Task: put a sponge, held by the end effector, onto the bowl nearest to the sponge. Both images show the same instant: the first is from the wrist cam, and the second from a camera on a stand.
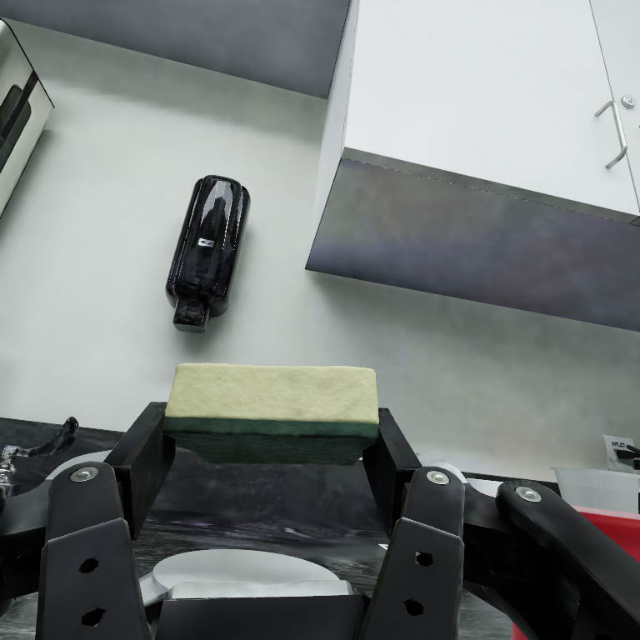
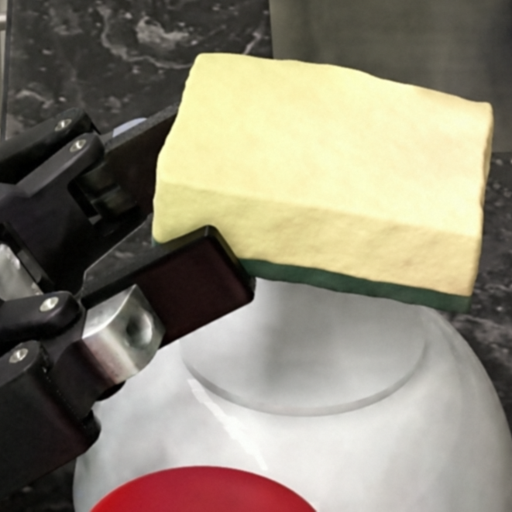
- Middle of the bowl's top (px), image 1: (250, 572)
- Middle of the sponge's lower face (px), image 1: (274, 455)
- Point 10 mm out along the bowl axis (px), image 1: (255, 539)
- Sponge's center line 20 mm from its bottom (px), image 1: (278, 404)
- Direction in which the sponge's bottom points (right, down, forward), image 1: [-0.02, 0.89, -0.45]
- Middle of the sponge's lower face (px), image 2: (321, 216)
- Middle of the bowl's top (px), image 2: (301, 330)
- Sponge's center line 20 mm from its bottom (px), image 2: (333, 147)
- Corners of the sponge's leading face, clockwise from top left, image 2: (186, 119), (485, 171), (467, 320), (145, 263)
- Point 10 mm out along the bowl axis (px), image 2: (302, 299)
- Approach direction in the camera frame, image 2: [-0.01, 0.81, 0.58]
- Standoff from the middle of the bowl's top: 38 mm
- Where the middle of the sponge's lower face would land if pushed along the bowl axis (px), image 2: (318, 337)
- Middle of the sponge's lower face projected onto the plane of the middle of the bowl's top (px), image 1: (258, 569)

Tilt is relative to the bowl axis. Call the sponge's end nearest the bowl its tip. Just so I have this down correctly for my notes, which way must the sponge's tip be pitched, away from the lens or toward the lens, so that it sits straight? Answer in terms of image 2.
Away

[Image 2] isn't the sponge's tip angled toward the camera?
yes

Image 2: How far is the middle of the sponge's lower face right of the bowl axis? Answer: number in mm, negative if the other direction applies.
4

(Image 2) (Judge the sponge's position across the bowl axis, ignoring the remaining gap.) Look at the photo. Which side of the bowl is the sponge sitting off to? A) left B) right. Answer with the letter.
B

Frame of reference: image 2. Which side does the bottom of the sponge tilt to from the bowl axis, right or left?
Left

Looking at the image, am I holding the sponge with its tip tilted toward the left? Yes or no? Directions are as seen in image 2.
Yes

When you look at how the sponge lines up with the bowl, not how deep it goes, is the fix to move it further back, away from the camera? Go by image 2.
Yes

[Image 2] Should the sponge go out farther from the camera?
Yes

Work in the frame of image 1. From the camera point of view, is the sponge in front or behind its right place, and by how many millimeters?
Behind, 4 mm

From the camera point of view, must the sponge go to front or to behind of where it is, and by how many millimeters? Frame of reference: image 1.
To front, 4 mm
